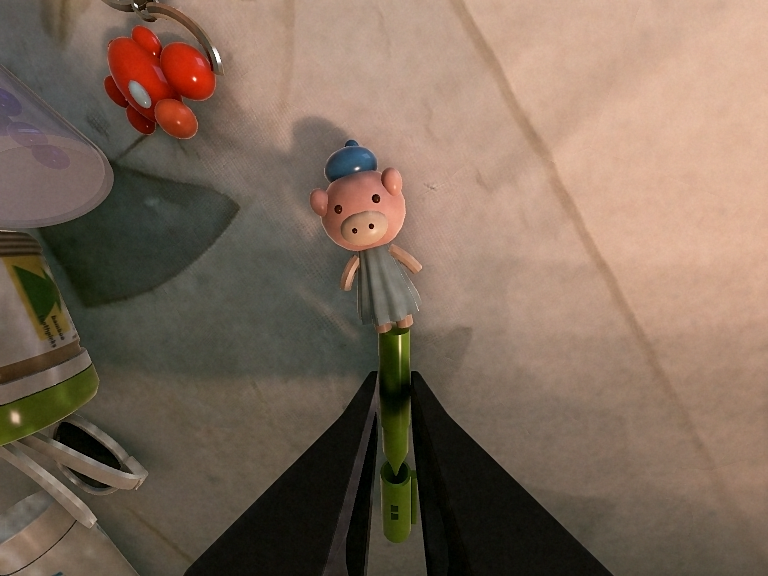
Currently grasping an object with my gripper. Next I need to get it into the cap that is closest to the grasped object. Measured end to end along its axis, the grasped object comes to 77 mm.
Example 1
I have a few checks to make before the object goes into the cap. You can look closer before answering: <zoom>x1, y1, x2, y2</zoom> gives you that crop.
<zoom>350, 420, 450, 520</zoom>
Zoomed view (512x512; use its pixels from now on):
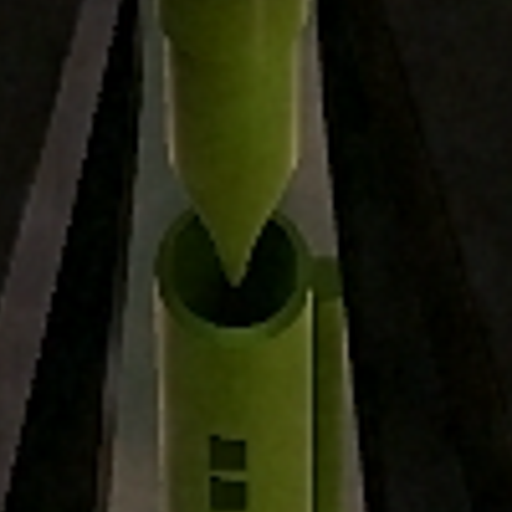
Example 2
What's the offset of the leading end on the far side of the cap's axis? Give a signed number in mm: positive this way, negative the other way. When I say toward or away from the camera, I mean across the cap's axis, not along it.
-2
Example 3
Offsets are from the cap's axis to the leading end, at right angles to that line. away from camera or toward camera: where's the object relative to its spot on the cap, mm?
toward camera, 2 mm
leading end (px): (235, 276)
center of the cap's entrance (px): (233, 263)
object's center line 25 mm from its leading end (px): (231, 57)
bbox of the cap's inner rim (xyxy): [169, 205, 297, 327]
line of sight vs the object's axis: 39 degrees
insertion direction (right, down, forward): [0.02, 0.97, 0.23]
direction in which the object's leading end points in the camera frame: [0.02, 0.97, 0.23]
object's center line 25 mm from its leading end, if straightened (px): (231, 55)
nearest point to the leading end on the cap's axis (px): (233, 256)
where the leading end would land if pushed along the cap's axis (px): (235, 284)
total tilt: 0 degrees
